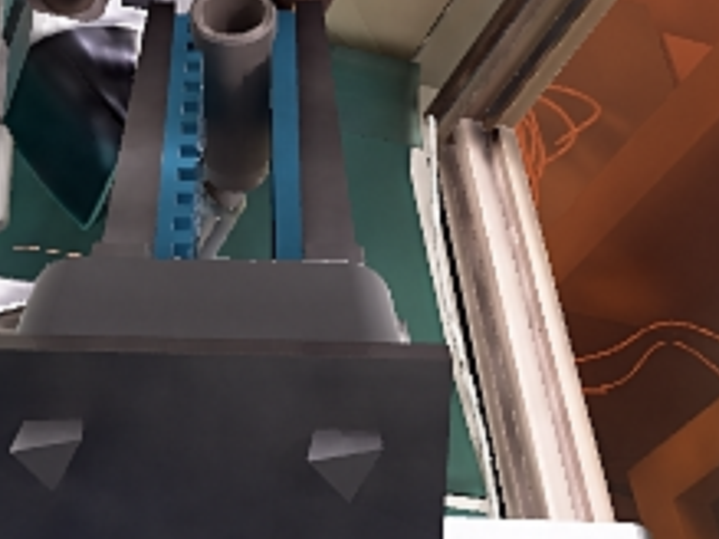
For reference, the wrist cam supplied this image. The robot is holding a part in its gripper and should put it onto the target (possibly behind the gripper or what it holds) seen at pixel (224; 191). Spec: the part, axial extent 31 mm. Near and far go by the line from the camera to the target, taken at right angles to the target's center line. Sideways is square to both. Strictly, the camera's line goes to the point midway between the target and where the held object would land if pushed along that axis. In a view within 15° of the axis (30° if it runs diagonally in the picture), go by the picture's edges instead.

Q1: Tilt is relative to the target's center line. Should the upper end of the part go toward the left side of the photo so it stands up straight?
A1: No
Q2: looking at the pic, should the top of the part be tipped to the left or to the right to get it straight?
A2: right
